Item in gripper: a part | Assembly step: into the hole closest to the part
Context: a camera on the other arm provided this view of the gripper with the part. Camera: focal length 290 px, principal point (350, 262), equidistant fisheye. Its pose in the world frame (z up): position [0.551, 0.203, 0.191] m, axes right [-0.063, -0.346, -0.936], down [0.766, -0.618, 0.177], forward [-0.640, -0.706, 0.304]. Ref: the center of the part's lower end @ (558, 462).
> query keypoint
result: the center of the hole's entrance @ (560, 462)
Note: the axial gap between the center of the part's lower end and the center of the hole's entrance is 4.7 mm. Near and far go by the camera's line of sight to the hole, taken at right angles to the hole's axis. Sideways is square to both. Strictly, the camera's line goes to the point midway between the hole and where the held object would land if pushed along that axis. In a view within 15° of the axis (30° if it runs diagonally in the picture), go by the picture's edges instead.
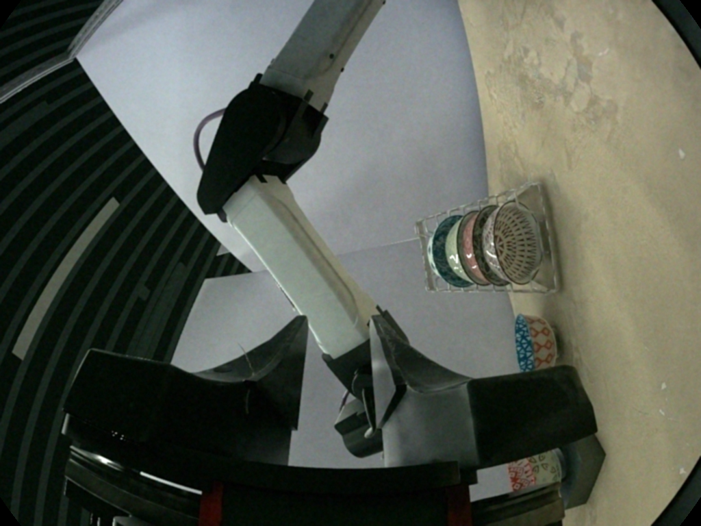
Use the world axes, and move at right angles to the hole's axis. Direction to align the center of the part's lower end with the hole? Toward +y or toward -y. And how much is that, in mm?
Can't tell exactly from this view: somewhere between 17.0 mm -y and 3.0 mm +y. A closer look or another angle would help.
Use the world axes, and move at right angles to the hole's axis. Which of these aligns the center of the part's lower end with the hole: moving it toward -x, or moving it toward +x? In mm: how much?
+x, 1.2 mm
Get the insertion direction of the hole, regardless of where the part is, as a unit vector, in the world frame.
[0.00, 0.00, -1.00]
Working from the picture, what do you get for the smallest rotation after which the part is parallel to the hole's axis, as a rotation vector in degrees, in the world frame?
[5, -10, 0]
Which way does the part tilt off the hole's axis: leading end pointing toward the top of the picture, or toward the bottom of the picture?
Up
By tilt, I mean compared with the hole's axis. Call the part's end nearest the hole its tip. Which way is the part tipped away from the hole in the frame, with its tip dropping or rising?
rising
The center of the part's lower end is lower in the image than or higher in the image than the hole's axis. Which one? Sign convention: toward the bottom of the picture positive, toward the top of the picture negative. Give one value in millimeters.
-0.9
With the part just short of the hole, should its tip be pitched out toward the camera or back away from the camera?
Out toward the camera
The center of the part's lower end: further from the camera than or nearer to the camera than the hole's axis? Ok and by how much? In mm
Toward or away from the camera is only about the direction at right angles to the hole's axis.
Hard to tell from this view: somewhere between 14.0 mm nearer and 6.0 mm further. I'd look again from closer, or from another side.
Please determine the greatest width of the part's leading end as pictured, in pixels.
33 px
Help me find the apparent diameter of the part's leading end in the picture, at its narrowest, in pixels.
13 px
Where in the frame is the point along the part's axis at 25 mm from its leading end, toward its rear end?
(542, 469)
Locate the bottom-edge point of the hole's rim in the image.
(562, 482)
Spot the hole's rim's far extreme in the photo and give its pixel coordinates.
(554, 463)
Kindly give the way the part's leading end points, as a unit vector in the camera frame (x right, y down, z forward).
[0.96, -0.25, -0.13]
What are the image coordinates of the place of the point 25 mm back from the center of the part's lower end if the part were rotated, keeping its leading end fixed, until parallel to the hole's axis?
(541, 466)
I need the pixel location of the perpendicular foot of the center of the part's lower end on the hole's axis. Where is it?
(557, 463)
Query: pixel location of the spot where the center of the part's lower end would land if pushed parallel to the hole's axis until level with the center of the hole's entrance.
(561, 461)
